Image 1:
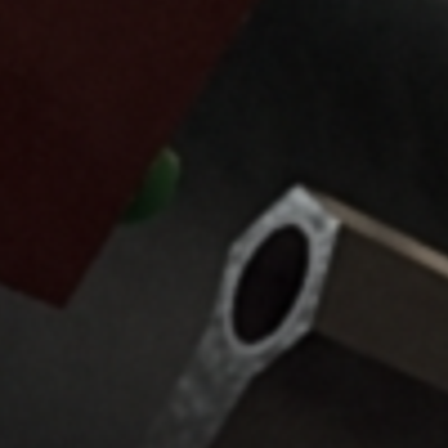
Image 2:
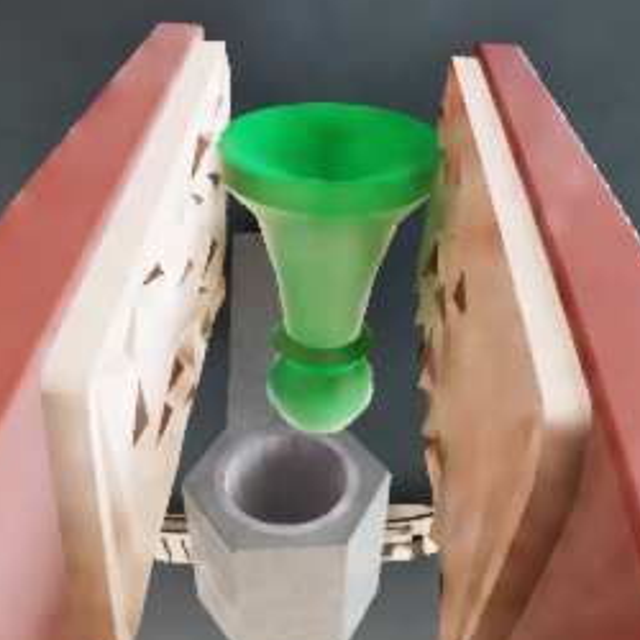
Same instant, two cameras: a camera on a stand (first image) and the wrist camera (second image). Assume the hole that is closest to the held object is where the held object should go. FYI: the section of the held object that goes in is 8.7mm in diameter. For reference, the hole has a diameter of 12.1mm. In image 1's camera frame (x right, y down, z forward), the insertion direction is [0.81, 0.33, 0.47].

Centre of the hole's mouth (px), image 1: (269, 284)
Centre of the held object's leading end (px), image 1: (171, 190)
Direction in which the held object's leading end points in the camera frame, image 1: [0.88, 0.24, 0.41]
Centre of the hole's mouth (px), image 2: (286, 478)
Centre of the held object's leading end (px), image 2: (318, 419)
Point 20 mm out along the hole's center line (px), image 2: (284, 330)
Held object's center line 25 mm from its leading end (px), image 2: (330, 156)
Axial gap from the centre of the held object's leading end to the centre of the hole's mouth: 12 mm
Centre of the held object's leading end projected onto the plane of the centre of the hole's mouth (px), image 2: (316, 503)
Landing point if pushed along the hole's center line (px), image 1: (277, 242)
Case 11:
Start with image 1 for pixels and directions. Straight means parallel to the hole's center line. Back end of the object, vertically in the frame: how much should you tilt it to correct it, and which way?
6.6°, up
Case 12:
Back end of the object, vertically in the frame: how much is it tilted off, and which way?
6.6°, down
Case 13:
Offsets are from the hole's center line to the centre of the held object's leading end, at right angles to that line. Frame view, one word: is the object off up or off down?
up
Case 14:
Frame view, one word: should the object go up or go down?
down
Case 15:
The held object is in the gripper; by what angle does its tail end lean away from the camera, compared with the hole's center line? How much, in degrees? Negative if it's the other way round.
3.4
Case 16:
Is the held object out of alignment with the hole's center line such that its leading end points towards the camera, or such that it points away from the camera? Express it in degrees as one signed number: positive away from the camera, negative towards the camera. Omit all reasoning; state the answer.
-3.4
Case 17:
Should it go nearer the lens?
Yes
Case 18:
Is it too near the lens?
No
